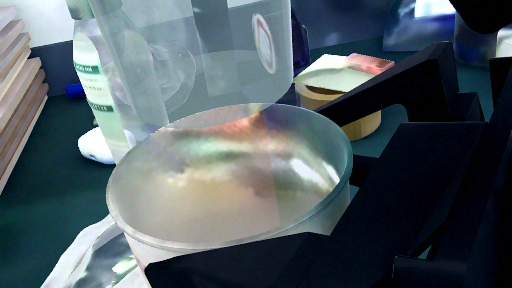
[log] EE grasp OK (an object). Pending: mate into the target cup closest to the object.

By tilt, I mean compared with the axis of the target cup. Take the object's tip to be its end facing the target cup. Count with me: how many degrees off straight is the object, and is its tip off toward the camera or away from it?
1.8 degrees, away from the camera.

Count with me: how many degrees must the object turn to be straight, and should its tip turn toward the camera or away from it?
1.8 degrees, toward the camera.

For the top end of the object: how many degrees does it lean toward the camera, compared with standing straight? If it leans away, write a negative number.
+1.8°

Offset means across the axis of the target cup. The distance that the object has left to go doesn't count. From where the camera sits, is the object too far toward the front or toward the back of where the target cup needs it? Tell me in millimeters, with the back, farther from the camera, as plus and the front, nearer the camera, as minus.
-3.4 mm
